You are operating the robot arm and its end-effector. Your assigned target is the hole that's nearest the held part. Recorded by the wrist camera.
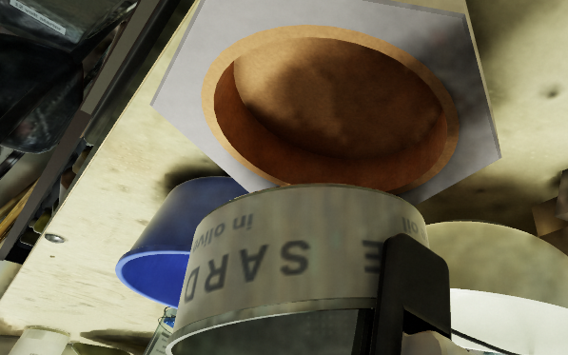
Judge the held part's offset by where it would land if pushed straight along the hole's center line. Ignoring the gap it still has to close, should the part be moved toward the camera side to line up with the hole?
Yes
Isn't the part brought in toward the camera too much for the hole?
No
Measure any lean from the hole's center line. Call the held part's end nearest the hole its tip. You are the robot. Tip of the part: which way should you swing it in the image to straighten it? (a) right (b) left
a
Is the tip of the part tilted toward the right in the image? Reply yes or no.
no
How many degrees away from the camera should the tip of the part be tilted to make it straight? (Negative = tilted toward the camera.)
2°
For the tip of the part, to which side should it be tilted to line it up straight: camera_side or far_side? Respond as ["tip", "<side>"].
["tip", "far_side"]
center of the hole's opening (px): (332, 133)
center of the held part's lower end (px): (316, 235)
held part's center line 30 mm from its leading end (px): (315, 325)
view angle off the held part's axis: 68 degrees
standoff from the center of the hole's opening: 26 mm
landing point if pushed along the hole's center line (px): (328, 178)
